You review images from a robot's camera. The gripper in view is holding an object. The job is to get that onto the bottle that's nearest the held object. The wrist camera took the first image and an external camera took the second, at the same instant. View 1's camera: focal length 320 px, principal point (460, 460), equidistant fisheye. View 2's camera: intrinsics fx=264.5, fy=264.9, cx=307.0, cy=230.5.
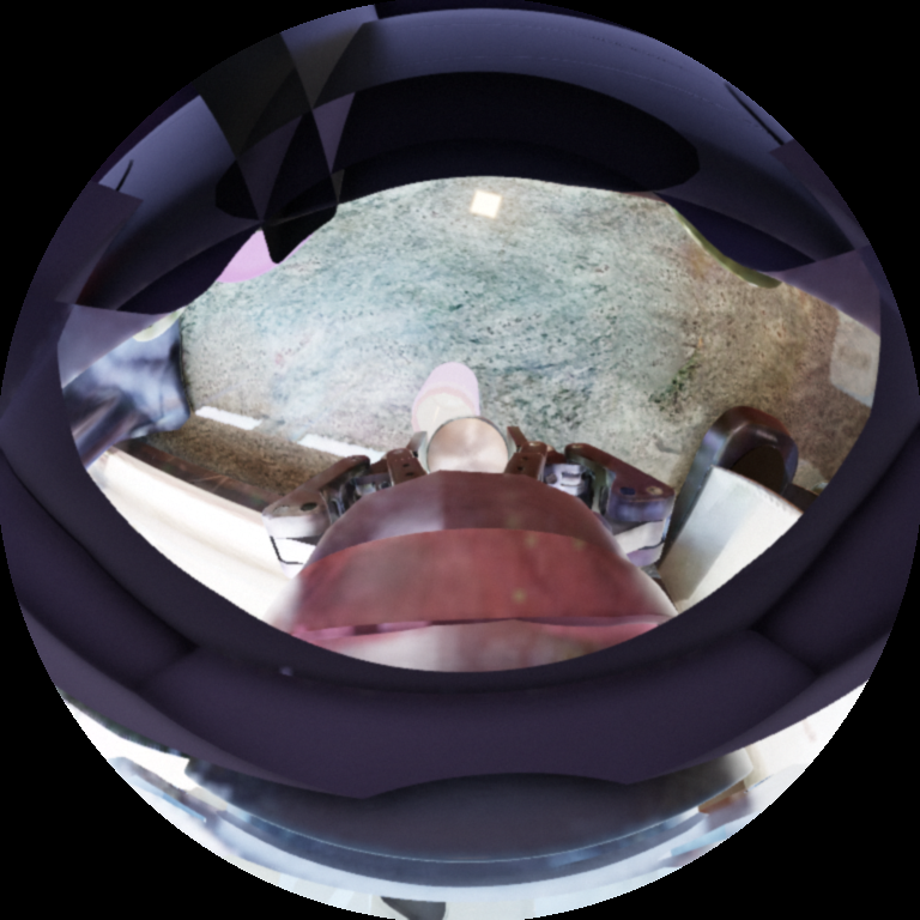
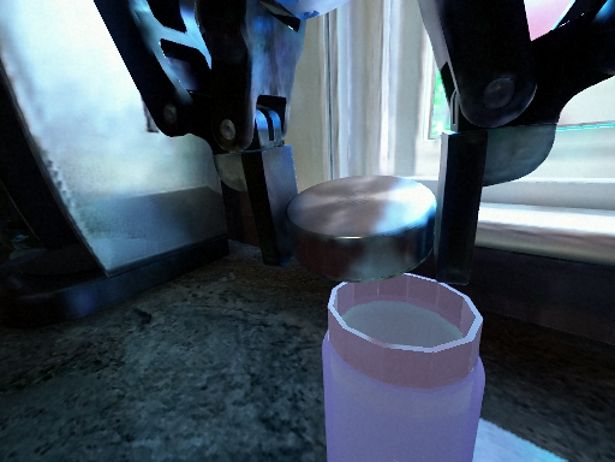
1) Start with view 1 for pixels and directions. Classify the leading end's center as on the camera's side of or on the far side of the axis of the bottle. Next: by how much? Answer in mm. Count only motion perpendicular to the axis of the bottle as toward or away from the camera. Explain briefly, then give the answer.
View 1: leading end at (468, 453), bottle at (443, 422)
View 2: leading end at (358, 237), bottle at (398, 301)
Let g be the gap along the axis, d the offset away from view 1's camera, and s the offset to the right in view 1
s ≈ 16.2 mm
In view 1 it looks 13.7 mm out along the axis: 0.36 g + 0.93 d - 0.11 s = 13.7
In view 2 it looks 18.6 mm out along the axis: 0.86 g + 0.49 d + 0.11 s = 18.6
Solving: g = 12.9 mm, d = 11.6 mm
So: far side, 11.6 mm
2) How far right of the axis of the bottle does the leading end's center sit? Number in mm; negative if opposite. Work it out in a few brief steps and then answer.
Leading end at (468, 453), bottle at (443, 422)
Gap along the axis ≈ 12.7 mm
Pushed straight on, it lands at (468, 444)
Its miss has a component of 27.4 px right
Scale that way ≈ 1.68 px/mm
Offset = 27.4 / 1.68 = 16.3 mm
So: +16.3
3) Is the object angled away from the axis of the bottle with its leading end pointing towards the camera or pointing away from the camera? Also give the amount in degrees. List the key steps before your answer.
If it were straight, the object would be seen about 26° from end-on
It's seen about 11° from end-on
Its rear end leans 26 - 11 = 15° towards the camera, so its leading end points away from the camera
So: away, 15°
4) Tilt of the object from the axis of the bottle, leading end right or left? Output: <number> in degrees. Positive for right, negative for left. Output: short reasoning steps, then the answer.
Leading end at (468, 453)
10 mm back along its center line: (467, 457)
If it were straight, that would be at (467, 461)
The difference has a component of 0.6 px left
At about 1.86 px/mm, that's 0.6 / 1.86 = 0.3 mm
Its rear end leans asin(0.3 / 10) = 2° that way, so its leading end points right
So: +2
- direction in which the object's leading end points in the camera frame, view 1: [0.04, -0.21, 0.98]
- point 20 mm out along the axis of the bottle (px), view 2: (401, 231)
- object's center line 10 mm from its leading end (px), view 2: (356, 210)
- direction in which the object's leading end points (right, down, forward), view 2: [0.16, 0.86, 0.49]
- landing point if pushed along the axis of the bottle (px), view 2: (358, 273)
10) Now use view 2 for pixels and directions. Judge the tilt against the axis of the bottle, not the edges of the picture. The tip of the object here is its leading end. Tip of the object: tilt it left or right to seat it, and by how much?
Left by 3°
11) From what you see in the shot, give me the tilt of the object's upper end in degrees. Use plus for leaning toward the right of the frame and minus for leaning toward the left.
-3°
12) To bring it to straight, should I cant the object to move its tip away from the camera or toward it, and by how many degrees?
Tip toward the camera, 14°
